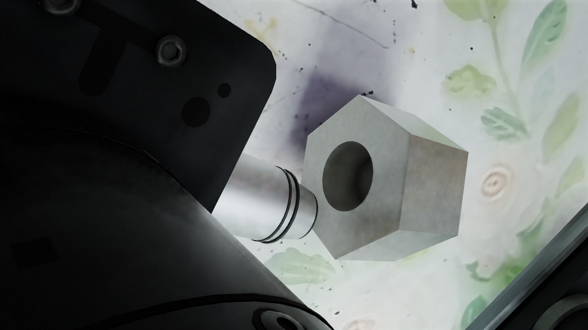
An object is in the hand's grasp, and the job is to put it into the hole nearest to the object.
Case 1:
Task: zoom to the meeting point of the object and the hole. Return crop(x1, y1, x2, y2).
crop(170, 80, 420, 330)
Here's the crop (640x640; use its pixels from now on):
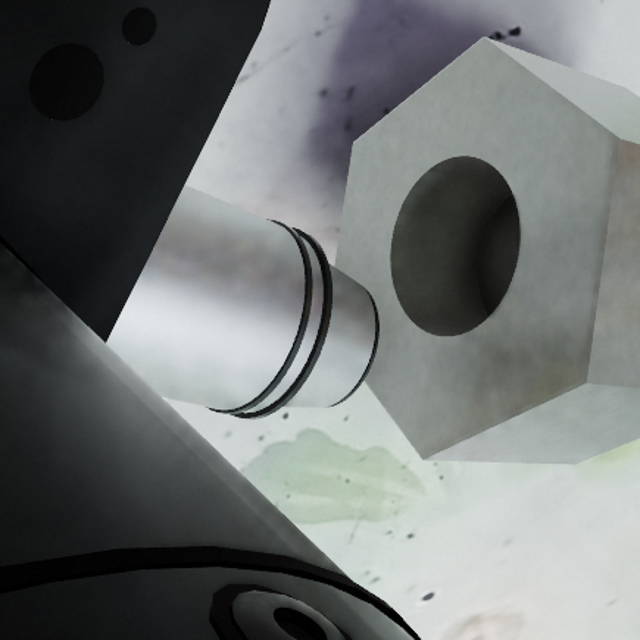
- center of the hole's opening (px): (451, 245)
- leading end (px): (335, 343)
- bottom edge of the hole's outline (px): (438, 336)
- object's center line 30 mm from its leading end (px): (203, 301)
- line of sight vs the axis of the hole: 46°
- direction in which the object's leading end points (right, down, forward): [0.75, 0.31, 0.59]
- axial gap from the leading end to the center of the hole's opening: 20.6 mm
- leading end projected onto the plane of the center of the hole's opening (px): (416, 352)
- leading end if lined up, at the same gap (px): (370, 229)
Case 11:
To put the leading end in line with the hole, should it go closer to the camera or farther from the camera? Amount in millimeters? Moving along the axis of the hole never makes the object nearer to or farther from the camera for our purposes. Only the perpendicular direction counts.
closer, 5.3 mm
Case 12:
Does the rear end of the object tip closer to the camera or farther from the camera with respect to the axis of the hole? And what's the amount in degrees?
0°
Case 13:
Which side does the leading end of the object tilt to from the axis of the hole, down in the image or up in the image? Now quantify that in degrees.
down, 9°
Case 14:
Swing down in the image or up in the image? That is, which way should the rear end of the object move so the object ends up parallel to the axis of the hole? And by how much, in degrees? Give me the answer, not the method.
down, 9°
